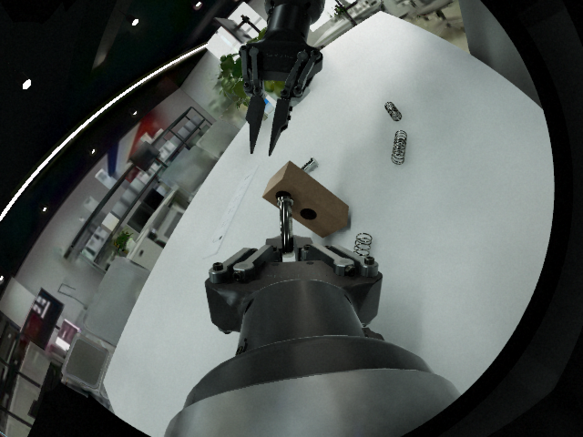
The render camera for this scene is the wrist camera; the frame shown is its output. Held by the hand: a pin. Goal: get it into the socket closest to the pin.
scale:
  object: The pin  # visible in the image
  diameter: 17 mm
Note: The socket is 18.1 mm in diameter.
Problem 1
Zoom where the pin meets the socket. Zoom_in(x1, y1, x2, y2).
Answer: zoom_in(230, 160, 330, 260)
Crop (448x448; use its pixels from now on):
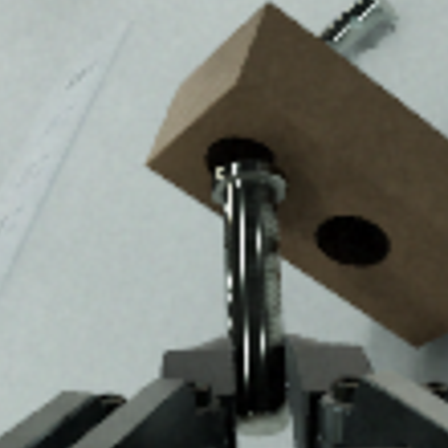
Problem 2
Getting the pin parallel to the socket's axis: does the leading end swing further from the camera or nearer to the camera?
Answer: further
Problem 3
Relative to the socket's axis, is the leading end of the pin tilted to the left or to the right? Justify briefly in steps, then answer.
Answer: Leading end at (248, 179)
50 mm back along its center line: (258, 390)
If it were straight, that would be at (187, 360)
The difference has a component of 78.0 px to the right
At about 5.04 px/mm, that's 78.0 / 5.04 = 15.5 mm
Its tail end leans asin(15.5 / 50) = 18° that way, so its leading end points to the left
=> left
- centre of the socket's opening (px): (243, 165)
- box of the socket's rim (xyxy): [205, 136, 282, 193]
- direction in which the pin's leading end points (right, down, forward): [-0.05, -0.89, 0.46]
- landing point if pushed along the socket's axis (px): (253, 165)
